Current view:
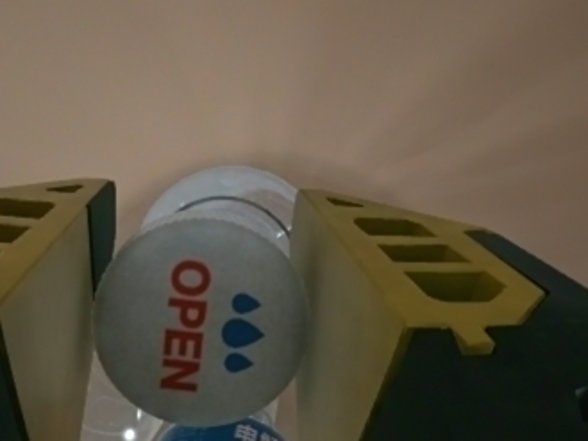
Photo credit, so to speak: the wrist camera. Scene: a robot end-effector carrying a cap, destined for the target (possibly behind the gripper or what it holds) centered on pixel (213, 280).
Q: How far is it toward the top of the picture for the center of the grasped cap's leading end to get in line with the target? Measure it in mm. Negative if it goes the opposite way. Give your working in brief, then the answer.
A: Leading end at (200, 307), target at (213, 280)
Gap along the axis ≈ 13.7 mm
Pushed straight on, it lands at (211, 298)
Its miss has a component of 17.8 px toward the bottom of the picture
Scale that way ≈ 5.01 px/mm
Offset = 17.8 / 5.01 = 3.6 mm
So: 3.6
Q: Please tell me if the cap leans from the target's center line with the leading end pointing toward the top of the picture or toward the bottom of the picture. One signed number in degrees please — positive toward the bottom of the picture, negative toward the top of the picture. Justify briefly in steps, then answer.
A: Leading end at (200, 307)
10 mm back along its center line: (201, 322)
If it were straight, that would be at (190, 316)
The difference has a component of 5.7 px toward the bottom of the picture
At about 6.12 px/mm, that's 5.7 / 6.12 = 0.9 mm
Its back end leans asin(0.9 / 10) = 5° that way, so its leading end points toward the top of the picture
So: -5
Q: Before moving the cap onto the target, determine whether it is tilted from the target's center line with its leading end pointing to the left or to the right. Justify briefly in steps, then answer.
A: Leading end at (200, 307)
10 mm back along its center line: (201, 322)
If it were straight, that would be at (190, 316)
The difference has a component of 10.7 px to the right
At about 6.21 px/mm, that's 10.7 / 6.21 = 1.7 mm
Its back end leans asin(1.7 / 10) = 10° that way, so its leading end points to the left
So: left
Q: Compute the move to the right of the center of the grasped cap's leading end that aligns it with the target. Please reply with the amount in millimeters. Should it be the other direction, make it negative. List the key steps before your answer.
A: Leading end at (200, 307), target at (213, 280)
Gap along the axis ≈ 13.7 mm
Pushed straight on, it lands at (211, 298)
Its miss has a component of 2.3 px to the left
Scale that way ≈ 5.06 px/mm
Offset = 2.3 / 5.06 = 0.5 mm
So: 0.5
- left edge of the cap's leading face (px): (101, 308)
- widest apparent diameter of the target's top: 145 px
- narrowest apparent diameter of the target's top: 142 px
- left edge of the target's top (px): (142, 278)
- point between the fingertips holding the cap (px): (207, 210)
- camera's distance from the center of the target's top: 12.3 cm
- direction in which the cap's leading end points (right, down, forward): [-0.03, 0.04, 1.00]
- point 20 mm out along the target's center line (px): (196, 292)
